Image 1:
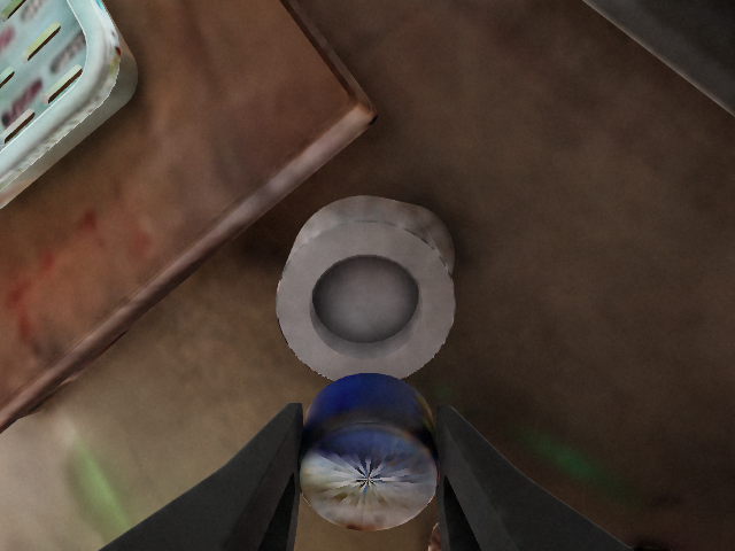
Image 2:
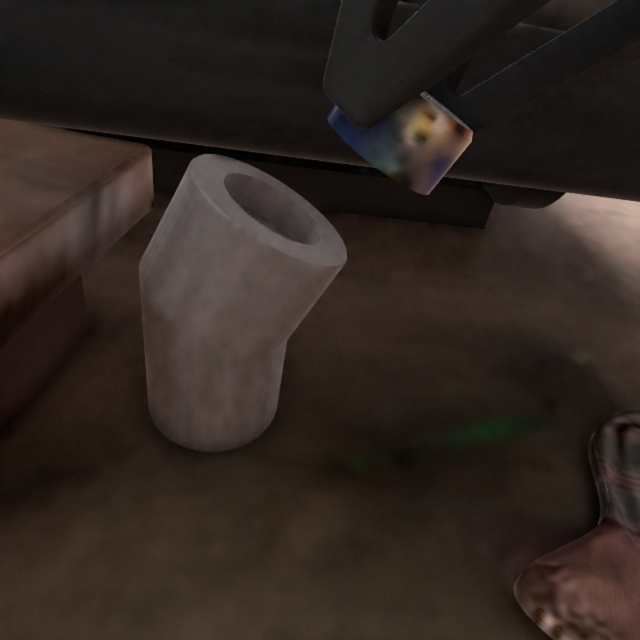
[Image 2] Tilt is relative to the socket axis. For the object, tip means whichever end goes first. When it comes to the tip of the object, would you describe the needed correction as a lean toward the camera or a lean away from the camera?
Toward
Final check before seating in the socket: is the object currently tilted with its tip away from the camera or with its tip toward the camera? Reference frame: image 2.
It is tilted with its tip 2.0° away from the camera.
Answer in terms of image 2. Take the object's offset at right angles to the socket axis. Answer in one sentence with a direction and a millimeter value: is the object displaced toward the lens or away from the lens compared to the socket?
It is displaced 10 mm toward the lens.
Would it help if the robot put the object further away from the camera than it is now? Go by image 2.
Yes
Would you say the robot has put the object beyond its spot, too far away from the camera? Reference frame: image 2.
No
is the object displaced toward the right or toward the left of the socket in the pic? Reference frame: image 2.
toward the right
